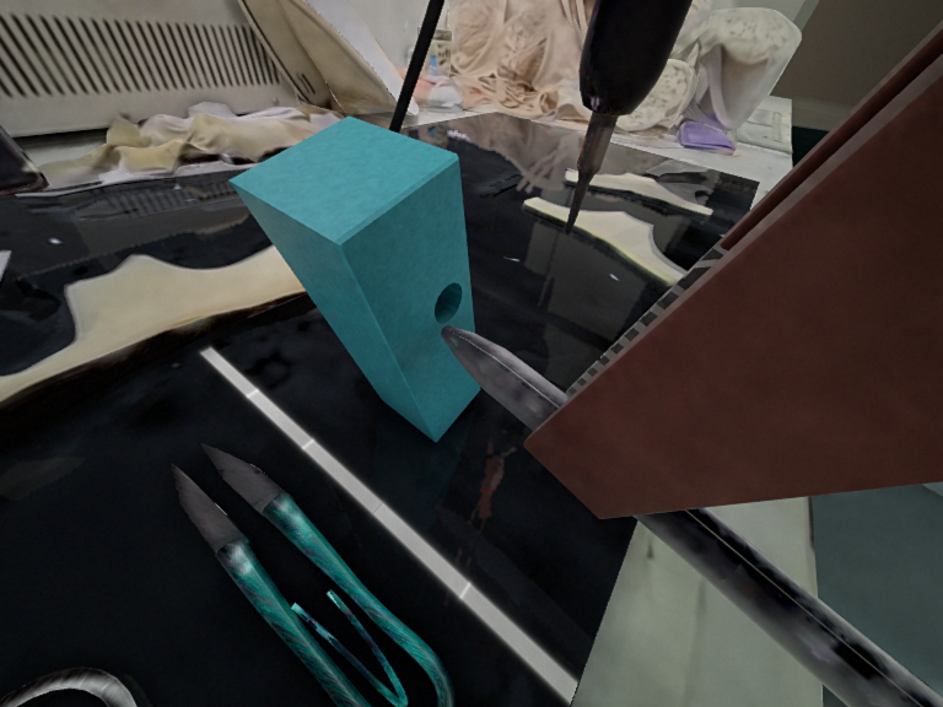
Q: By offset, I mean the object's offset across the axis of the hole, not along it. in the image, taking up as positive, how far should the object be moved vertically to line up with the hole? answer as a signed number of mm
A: +6.0 mm
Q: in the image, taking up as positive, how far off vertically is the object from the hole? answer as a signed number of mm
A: -6.0 mm
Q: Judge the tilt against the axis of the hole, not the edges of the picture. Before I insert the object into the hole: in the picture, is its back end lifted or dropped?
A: Dropped
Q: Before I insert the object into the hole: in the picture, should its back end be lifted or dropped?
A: Lifted
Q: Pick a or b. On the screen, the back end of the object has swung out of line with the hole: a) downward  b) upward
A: a
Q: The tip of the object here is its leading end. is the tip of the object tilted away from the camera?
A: no
